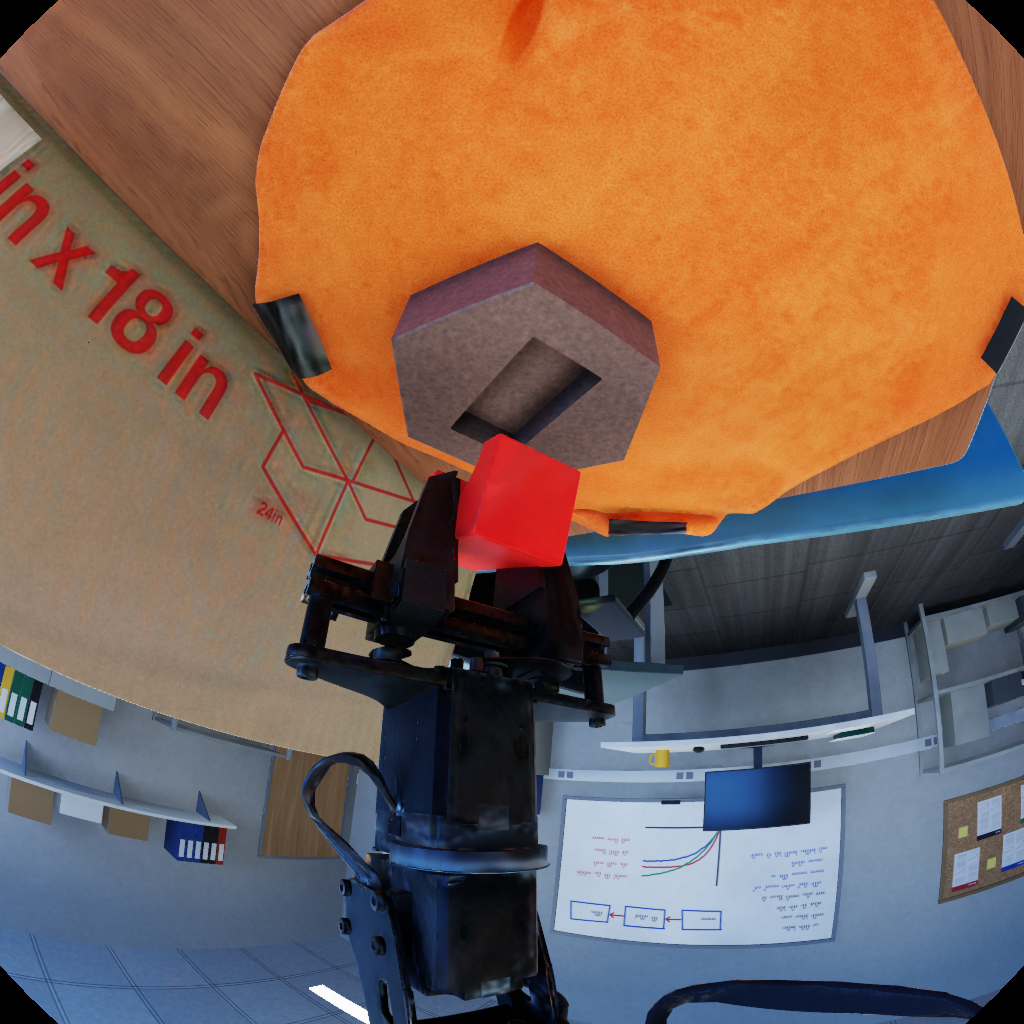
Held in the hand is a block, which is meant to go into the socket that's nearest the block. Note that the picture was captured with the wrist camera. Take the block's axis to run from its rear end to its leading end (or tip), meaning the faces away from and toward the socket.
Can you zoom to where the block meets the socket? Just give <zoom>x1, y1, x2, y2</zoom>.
<zoom>350, 260, 690, 600</zoom>
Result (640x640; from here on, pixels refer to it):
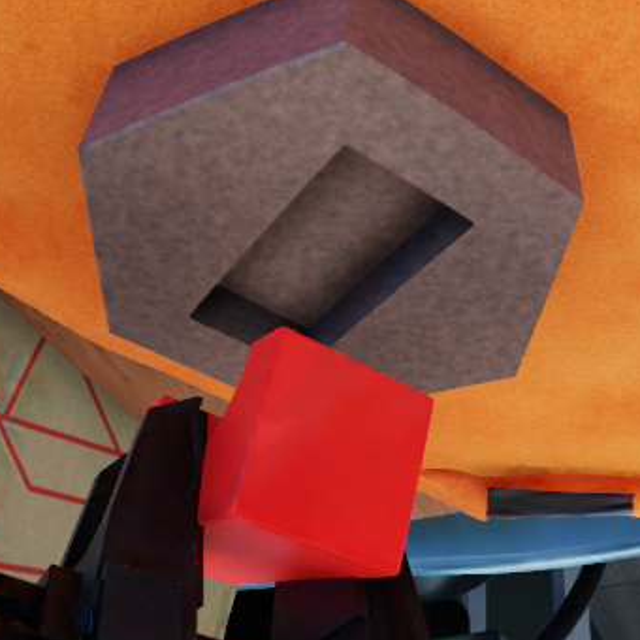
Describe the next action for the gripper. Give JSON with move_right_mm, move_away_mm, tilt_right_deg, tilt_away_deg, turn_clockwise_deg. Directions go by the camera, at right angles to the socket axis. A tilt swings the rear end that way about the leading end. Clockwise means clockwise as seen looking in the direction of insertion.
{"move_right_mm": 5.7, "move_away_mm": -1.9, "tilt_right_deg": 7, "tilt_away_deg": -15, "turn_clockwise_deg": 0}
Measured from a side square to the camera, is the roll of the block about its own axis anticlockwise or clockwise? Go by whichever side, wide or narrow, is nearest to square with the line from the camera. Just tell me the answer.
clockwise
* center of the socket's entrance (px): (320, 272)
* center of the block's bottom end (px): (273, 400)
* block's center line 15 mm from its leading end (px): (253, 479)
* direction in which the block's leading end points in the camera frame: [0.23, -0.93, 0.28]
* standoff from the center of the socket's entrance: 31.1 mm
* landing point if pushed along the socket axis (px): (291, 274)
